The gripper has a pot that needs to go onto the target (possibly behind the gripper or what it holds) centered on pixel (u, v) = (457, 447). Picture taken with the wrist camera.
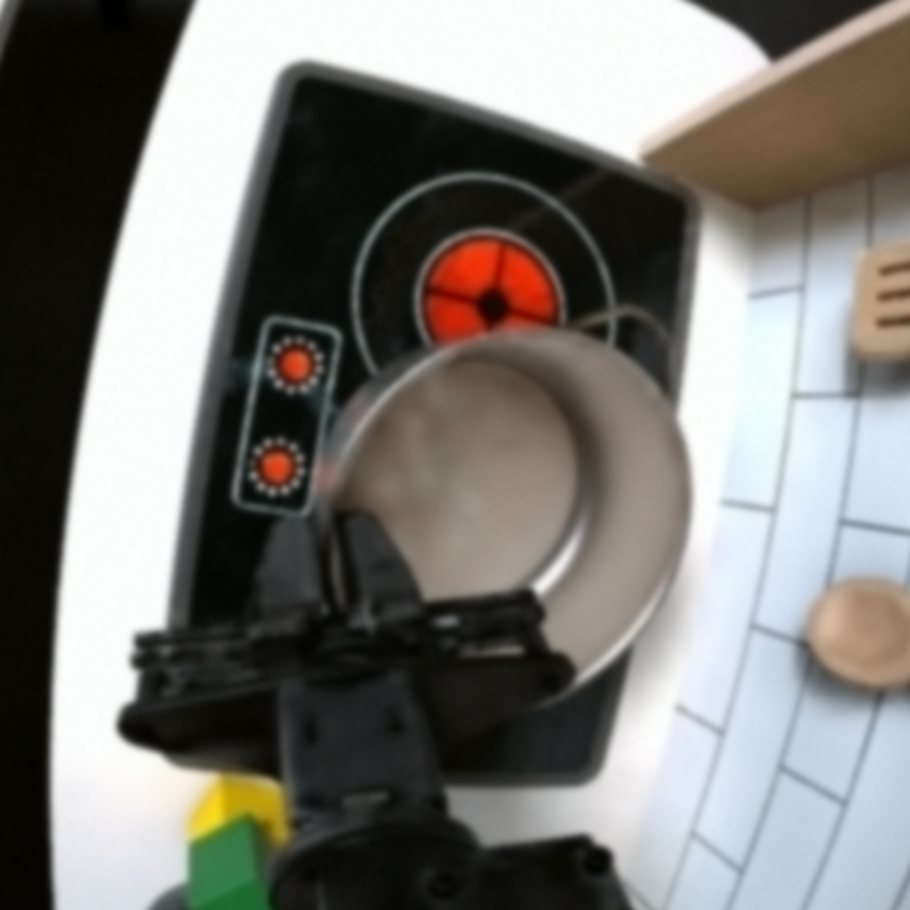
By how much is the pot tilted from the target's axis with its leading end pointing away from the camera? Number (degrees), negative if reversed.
-4.2
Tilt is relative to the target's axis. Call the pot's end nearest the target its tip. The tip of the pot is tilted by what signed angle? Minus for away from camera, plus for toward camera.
+4.2°
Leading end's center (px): [463, 490]
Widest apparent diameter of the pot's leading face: 282 px
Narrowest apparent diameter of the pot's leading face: 252 px
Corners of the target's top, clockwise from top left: [298, 72], [688, 200], [586, 774], [174, 752]
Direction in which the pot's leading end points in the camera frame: [-0.32, -0.29, 0.90]
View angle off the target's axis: 18.8°
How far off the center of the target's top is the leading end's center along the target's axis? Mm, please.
Can't tell exactly from this far: probably 9 to 37 mm. A closer look would settle it.
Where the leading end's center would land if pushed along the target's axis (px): [448, 486]
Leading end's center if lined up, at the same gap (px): [472, 448]
